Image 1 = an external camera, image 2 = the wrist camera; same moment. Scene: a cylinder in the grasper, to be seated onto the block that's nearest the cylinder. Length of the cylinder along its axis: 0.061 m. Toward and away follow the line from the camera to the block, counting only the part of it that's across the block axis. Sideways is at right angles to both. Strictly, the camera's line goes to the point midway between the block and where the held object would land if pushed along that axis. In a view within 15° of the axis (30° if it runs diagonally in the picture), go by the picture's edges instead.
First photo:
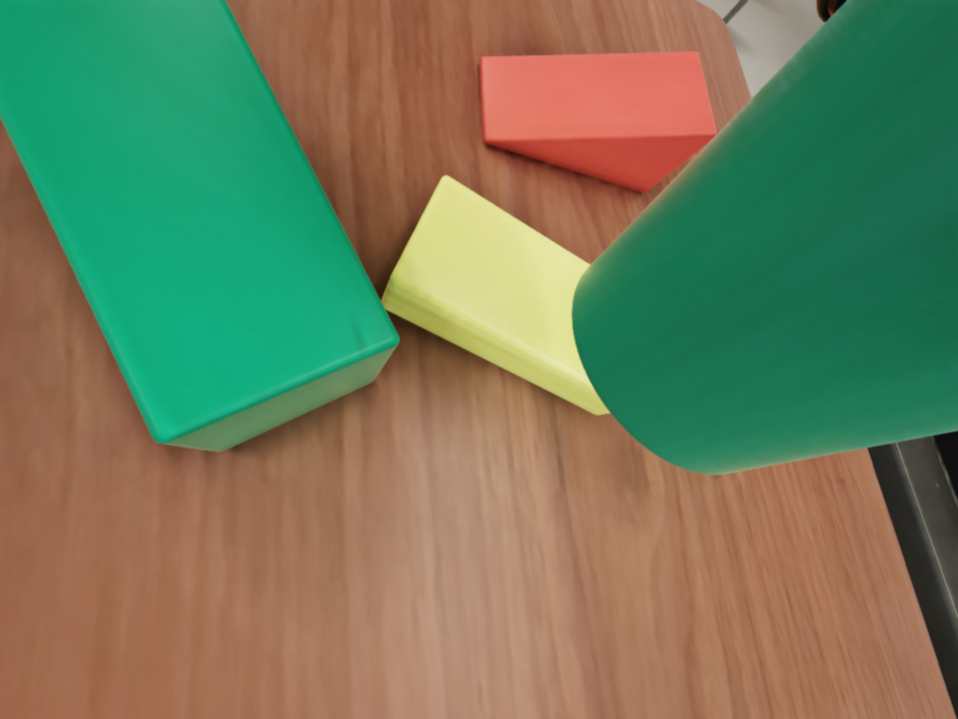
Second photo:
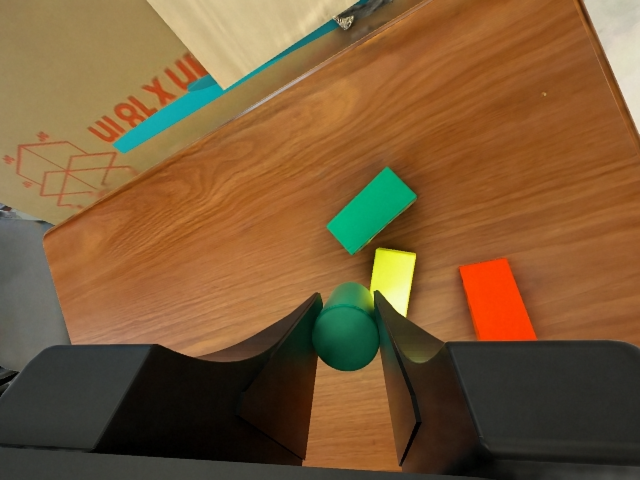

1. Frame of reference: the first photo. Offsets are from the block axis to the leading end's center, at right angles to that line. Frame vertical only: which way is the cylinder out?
Toward the bottom

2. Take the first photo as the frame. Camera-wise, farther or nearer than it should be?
Nearer

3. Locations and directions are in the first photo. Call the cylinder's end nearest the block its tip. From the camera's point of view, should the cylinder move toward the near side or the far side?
Toward the far side.

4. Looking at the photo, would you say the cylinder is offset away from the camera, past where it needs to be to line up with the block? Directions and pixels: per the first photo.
No

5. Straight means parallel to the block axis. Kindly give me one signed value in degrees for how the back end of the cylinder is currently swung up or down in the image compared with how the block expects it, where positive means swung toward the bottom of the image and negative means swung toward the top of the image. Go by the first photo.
-9°

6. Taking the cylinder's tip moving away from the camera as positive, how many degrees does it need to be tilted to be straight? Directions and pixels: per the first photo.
6°

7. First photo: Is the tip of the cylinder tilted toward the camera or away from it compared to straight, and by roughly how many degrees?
Toward the camera, 6°

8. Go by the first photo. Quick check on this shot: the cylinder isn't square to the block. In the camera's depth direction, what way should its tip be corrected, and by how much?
Away from the camera, 6°
